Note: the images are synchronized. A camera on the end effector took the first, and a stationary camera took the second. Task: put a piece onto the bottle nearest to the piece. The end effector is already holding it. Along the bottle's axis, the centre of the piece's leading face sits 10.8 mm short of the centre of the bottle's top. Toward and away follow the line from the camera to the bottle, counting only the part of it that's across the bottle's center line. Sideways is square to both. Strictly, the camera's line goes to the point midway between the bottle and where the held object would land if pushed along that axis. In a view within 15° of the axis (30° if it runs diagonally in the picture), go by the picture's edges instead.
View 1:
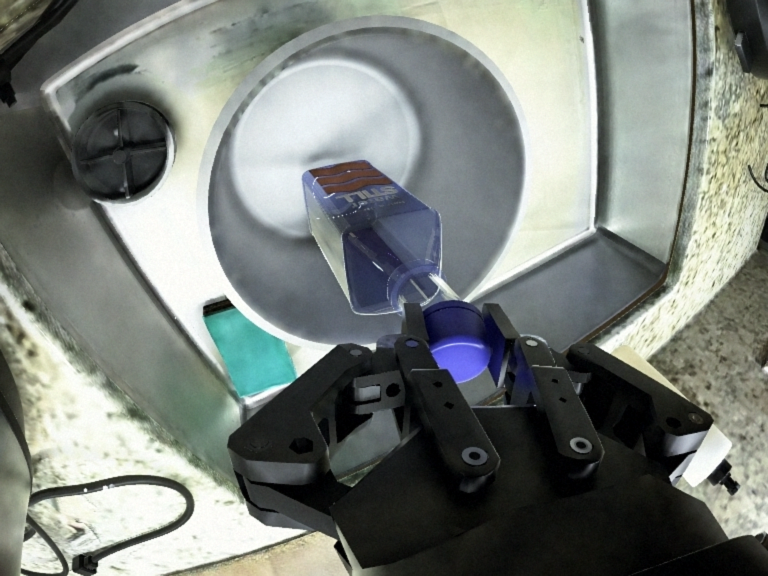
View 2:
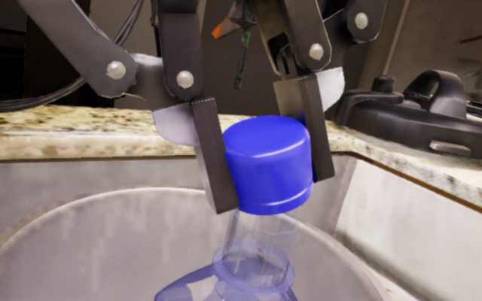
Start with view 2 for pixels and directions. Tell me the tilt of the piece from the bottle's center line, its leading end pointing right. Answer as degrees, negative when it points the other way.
16
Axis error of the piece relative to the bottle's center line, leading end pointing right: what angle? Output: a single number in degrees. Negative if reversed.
16
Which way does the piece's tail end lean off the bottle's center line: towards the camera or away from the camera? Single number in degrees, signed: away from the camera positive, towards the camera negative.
-16
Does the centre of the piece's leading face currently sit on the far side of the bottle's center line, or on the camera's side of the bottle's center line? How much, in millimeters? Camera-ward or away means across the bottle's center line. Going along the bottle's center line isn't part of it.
far side, 1.3 mm
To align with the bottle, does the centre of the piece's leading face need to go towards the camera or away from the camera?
towards
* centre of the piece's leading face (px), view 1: [449, 326]
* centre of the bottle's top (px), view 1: [439, 315]
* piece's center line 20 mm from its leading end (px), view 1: [454, 359]
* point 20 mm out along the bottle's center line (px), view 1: [460, 341]
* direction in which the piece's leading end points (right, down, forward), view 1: [0.01, -0.63, 0.78]
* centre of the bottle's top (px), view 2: [266, 216]
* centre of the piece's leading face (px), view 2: [268, 187]
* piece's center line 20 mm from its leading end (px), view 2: [263, 138]
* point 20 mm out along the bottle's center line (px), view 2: [278, 165]
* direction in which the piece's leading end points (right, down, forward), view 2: [0.13, 0.87, 0.48]
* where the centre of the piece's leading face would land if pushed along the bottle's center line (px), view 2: [262, 213]
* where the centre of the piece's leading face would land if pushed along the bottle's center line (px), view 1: [438, 313]
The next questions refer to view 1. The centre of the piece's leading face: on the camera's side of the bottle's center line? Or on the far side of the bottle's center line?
camera's side
